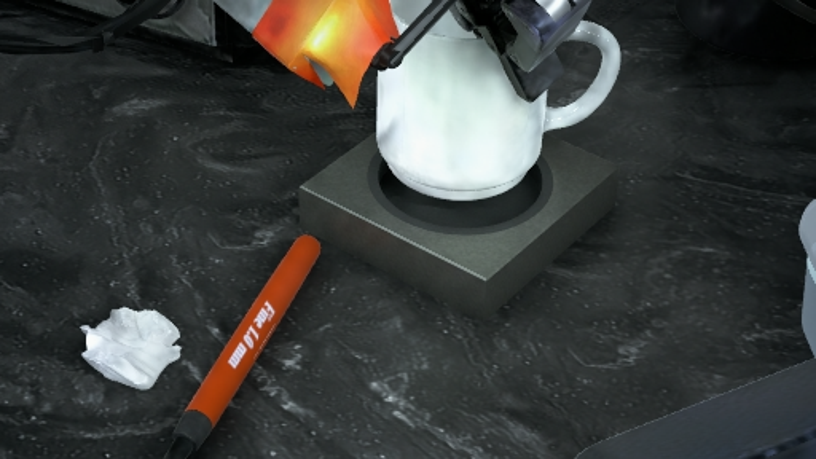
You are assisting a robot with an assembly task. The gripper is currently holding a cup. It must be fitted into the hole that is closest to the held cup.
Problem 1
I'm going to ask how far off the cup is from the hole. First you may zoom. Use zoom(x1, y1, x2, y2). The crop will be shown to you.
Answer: zoom(410, 0, 680, 270)
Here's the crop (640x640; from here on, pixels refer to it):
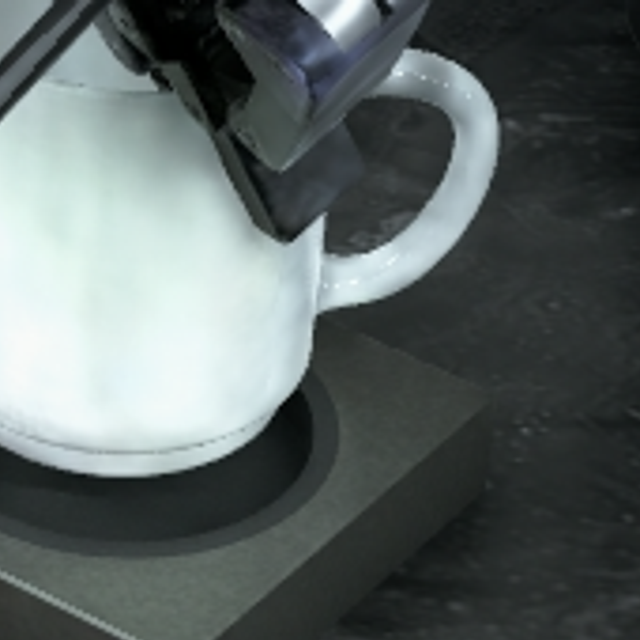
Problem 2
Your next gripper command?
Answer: Shift the cup 1.7 mm to the right and 9.6 mm nearer to the camera. Then guide it straight in.
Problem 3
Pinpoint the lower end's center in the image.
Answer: (113, 379)
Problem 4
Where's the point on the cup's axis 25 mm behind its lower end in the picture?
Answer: (120, 274)
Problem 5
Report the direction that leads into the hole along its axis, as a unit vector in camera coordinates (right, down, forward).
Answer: [-0.03, 0.78, 0.62]
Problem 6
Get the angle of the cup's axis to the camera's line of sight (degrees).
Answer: 54.4
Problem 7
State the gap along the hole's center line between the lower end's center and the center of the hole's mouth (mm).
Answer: 3.0
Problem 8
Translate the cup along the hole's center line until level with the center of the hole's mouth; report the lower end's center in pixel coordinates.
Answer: (112, 391)
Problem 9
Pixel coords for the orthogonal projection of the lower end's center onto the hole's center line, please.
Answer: (120, 408)
